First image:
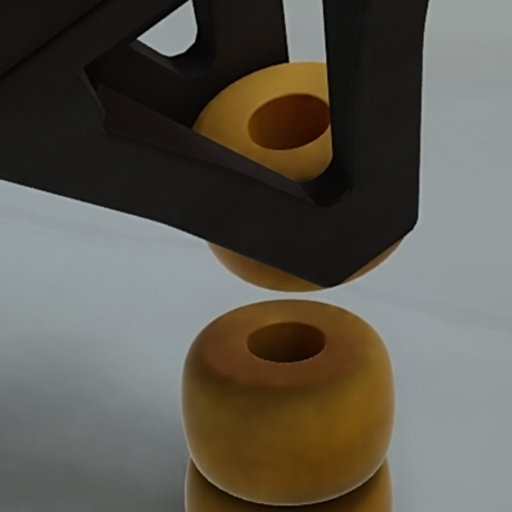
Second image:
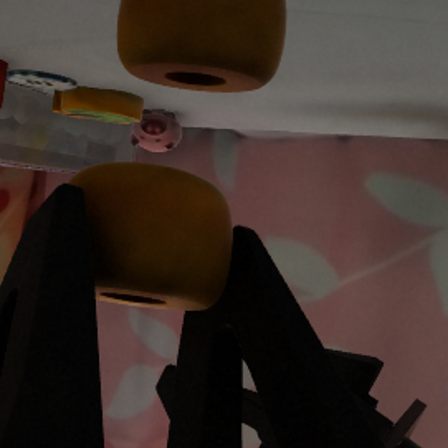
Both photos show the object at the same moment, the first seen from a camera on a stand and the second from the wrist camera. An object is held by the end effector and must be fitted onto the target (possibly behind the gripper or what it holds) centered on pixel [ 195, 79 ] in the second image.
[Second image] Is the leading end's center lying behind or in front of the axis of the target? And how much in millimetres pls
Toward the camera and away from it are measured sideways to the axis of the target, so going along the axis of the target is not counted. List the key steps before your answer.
The second image: leading end at (149,184), target at (195,79)
The first image: leading end at (314,230), target at (286,341)
Let g be the gap along the axis, d the offset away from the second image's camera, and s the offset to the right in the second image
s ≈ -5.6 mm
In the second image it looks 18.1 mm out along the axis: 0.98 g + 0.19 d + 0.01 s = 18.1
In the first image it looks 4.1 mm across the axis (right is positive): 0.62 d - 0.79 s = 4.1
Solving: g = 18.6 mm, d = -0.5 mm
Answer: In front, 0.5 mm
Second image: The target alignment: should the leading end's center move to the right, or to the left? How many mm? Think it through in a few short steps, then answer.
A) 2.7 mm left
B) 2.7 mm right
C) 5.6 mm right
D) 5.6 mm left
Leading end at (149,184), target at (195,79)
Gap along the axis ≈ 18.6 mm
Pushed straight on, it lands at (162,75)
Its miss has a component of 32.8 px to the left
Scale that way ≈ 5.88 px/mm
Offset = 32.8 / 5.88 = 5.6 mm
Answer: C
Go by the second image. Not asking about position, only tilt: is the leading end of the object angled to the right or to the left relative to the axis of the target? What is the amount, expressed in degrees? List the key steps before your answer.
Leading end at (149,184)
10 mm back along its center line: (141,244)
If it were straight, that would be at (142,245)
The difference has a component of 1.1 px to the left
At about 6.17 px/mm, that's 1.1 / 6.17 = 0.2 mm
Its rear end leans asin(0.2 / 10) = 1° that way, so its leading end points to the right
Answer: Right, 1 degree
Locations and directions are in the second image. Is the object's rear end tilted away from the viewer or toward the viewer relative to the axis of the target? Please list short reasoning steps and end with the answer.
If it were straight, the object would be seen about 89° from end-on
It's seen about 74° from end-on
Its rear end leans 89 - 74 = 15° toward the viewer, so its leading end points away from the viewer
Answer: Toward
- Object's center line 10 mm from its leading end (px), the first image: (300,172)
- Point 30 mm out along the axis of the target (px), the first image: (279,138)
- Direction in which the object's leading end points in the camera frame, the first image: [0.20, 0.70, 0.69]
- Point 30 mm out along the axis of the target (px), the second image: (175,257)
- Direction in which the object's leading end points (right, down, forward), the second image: [0.13, -0.92, 0.38]
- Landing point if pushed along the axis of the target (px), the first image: (317,354)
